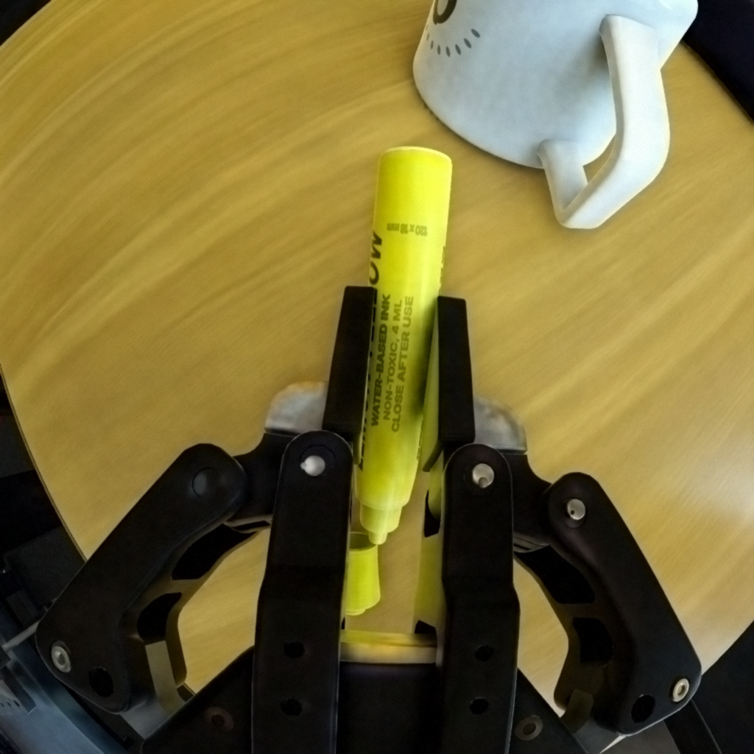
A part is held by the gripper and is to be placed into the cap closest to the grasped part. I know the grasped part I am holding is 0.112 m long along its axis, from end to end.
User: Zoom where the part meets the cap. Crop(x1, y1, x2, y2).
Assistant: crop(290, 440, 430, 580)
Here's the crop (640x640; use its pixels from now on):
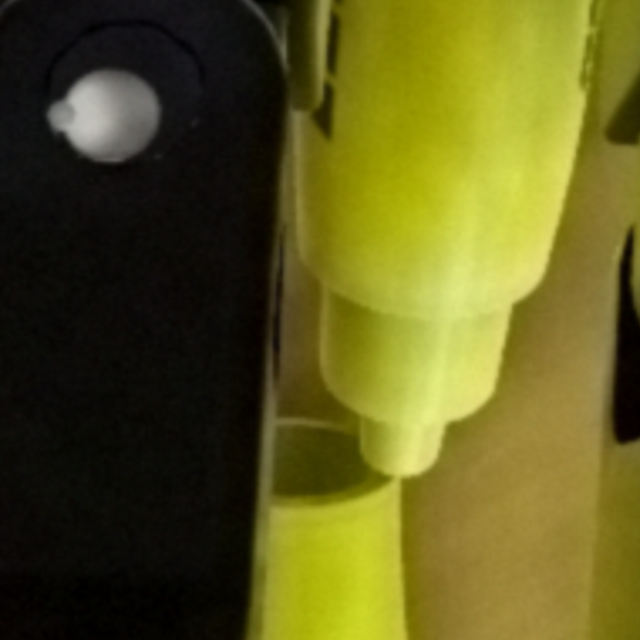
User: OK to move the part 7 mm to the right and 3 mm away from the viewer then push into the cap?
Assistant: Not yet. That move goes the wrong way. Tilt the part's back end 3° to the left and 15° away from the viewer, pivoting on its leading end. Shift the part 7 mm to the left and 3 mm away from the viewer. Then slide it straight in.
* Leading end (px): (396, 474)
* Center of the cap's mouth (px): (289, 459)
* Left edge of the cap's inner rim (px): (199, 455)
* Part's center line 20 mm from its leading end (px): (423, 238)
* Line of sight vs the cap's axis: 66°
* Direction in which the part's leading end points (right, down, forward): [-0.09, 0.96, 0.26]
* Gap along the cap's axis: 1 mm
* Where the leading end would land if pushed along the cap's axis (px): (396, 481)
